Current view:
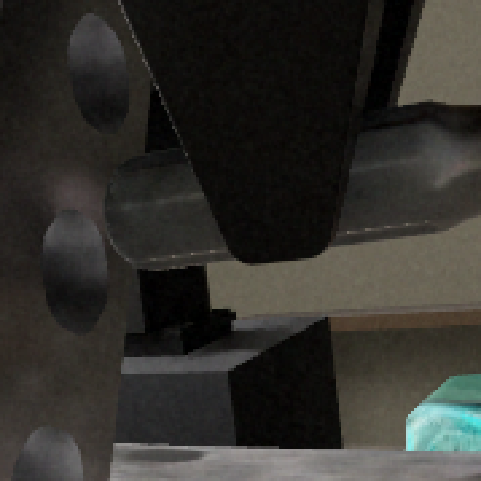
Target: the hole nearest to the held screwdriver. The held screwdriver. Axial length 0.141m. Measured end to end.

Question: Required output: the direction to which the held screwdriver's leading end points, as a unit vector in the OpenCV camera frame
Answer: [-0.90, 0.08, 0.43]

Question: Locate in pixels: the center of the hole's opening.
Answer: [76, 271]

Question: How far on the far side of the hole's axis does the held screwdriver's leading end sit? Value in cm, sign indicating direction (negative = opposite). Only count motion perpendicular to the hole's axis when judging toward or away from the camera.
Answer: 0.68

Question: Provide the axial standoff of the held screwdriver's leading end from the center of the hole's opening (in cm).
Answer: 0.27 cm

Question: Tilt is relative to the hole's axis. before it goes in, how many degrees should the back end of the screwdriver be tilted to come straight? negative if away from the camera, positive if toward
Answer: +6°

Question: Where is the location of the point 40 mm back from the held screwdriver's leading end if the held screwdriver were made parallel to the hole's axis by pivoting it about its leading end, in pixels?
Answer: [432, 178]

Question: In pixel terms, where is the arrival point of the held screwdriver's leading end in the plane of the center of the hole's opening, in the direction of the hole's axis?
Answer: [99, 217]

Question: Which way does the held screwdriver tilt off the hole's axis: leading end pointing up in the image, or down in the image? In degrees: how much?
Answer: Down, 1°

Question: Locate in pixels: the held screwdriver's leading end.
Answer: [116, 215]

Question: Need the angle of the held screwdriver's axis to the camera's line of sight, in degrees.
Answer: 65°
